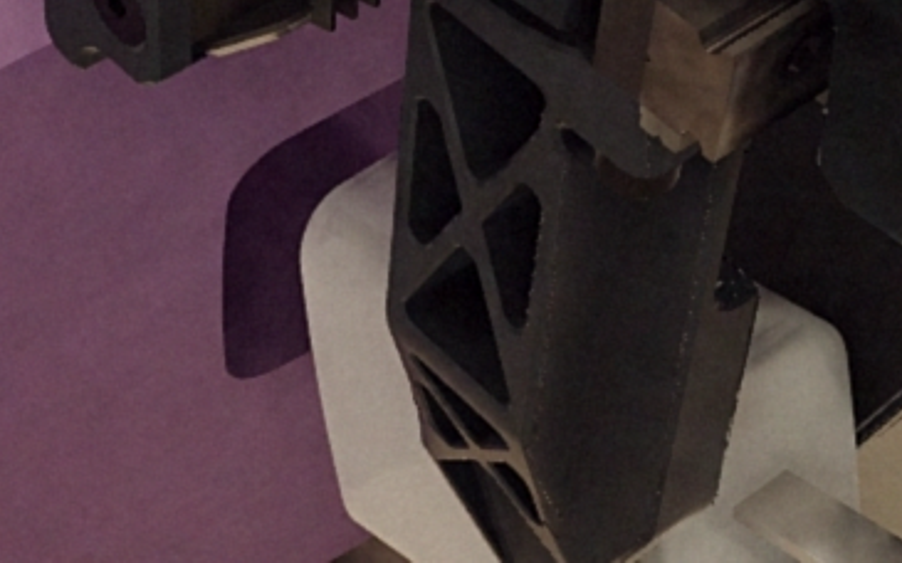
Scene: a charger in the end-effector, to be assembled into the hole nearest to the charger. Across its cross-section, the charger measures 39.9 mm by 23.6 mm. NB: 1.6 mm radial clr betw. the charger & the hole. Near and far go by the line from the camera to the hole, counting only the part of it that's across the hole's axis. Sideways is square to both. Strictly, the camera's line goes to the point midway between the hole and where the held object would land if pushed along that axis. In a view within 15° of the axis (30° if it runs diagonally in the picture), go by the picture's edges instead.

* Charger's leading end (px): (411, 325)
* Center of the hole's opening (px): (342, 228)
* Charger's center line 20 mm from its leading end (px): (558, 419)
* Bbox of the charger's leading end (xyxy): [298, 119, 516, 522]
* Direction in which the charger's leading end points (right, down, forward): [-0.60, -0.36, 0.72]
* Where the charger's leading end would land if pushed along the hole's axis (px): (350, 243)

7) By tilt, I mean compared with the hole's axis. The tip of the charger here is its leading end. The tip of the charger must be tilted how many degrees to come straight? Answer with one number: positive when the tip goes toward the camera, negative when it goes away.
+20°

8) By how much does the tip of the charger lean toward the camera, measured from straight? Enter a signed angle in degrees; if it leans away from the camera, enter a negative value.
-20°

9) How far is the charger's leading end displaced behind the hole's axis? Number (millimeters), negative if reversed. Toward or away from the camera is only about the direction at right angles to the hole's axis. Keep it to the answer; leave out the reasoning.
4.1

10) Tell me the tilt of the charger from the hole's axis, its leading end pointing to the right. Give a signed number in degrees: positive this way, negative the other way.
-16

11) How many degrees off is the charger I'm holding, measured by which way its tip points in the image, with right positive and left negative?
-16°

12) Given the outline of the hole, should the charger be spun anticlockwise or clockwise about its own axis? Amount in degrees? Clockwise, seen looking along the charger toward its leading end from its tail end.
Anticlockwise, 6°
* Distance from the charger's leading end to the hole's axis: 4.1 mm
